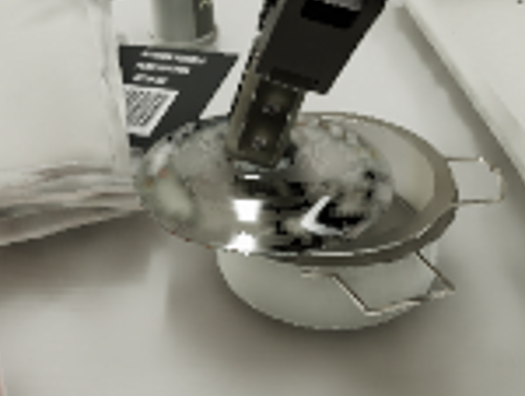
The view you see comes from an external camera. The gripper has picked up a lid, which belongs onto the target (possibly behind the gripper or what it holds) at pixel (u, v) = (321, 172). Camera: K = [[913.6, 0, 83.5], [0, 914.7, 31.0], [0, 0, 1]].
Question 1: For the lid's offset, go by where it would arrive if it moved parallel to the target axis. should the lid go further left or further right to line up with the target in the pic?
further right
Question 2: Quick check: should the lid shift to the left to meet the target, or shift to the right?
It should shift to the right.
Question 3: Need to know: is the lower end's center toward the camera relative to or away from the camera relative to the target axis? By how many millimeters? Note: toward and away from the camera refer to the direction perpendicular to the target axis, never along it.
Can't tell exactly from this view: somewhere between 20 mm toward and 9 mm toward. A closer look or another angle would help.
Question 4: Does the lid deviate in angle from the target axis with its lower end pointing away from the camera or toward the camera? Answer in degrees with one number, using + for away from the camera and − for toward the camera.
0
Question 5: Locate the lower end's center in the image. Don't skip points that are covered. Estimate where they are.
[261, 175]
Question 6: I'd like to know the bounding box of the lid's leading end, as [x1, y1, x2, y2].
[135, 112, 394, 255]
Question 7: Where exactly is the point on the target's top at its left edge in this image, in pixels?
[197, 172]
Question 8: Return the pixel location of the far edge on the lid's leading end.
[262, 111]
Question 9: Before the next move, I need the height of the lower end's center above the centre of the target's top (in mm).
11
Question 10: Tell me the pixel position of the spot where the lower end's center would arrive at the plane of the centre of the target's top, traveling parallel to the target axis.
[262, 197]
